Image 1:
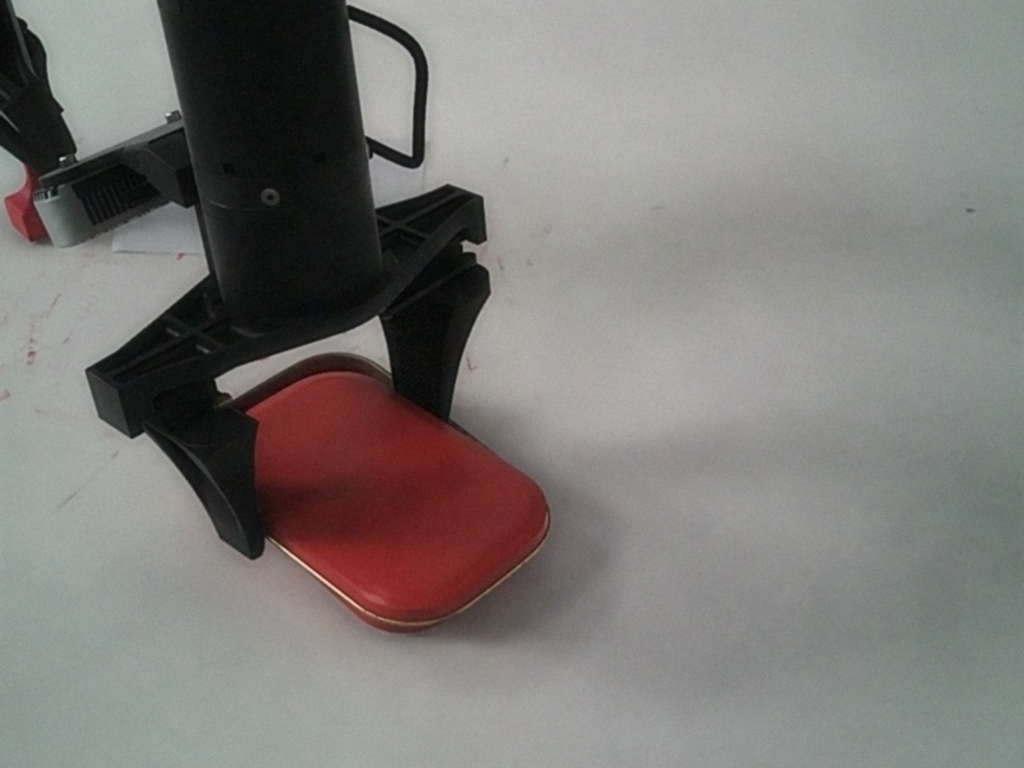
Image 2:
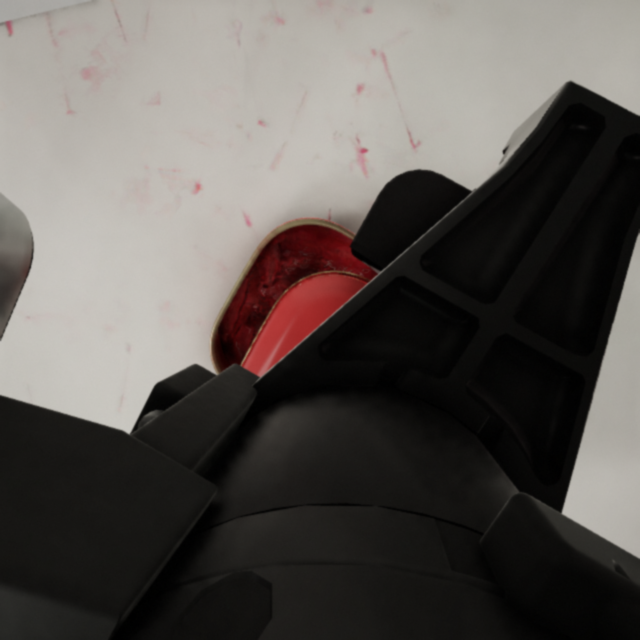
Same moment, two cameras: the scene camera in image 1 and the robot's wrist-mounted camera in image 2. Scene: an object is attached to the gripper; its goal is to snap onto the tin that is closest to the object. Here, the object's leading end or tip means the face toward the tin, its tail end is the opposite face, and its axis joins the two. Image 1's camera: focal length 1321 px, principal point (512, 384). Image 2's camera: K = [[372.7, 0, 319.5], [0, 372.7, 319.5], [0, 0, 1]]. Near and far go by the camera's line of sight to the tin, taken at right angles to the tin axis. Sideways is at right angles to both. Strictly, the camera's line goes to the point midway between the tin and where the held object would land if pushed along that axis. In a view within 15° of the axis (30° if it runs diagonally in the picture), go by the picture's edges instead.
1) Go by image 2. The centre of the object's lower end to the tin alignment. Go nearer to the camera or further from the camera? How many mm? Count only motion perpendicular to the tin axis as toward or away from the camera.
nearer, 22.3 mm

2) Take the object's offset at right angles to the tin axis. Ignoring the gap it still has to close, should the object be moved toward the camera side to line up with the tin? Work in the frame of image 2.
Yes

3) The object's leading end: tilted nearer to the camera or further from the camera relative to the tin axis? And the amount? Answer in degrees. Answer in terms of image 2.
further, 5°

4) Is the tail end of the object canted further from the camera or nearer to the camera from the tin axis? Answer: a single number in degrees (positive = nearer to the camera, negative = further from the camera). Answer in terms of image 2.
5

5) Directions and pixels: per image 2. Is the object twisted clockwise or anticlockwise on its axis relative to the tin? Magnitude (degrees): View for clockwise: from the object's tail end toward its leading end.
anticlockwise, 2°

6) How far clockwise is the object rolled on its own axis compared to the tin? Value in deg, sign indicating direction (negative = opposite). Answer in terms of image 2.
-2

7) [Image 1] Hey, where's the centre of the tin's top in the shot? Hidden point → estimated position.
(366, 462)

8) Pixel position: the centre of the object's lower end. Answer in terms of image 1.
(373, 492)

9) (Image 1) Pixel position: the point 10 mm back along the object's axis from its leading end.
(371, 473)

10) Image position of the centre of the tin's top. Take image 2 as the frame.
(374, 367)

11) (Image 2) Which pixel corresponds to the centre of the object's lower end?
(400, 419)

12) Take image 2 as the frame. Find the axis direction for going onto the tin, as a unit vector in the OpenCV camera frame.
[-0.02, -0.24, 0.97]

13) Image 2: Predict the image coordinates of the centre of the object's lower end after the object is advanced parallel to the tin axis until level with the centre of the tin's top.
(396, 411)

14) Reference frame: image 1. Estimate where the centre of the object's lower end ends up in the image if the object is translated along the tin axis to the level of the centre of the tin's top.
(374, 504)
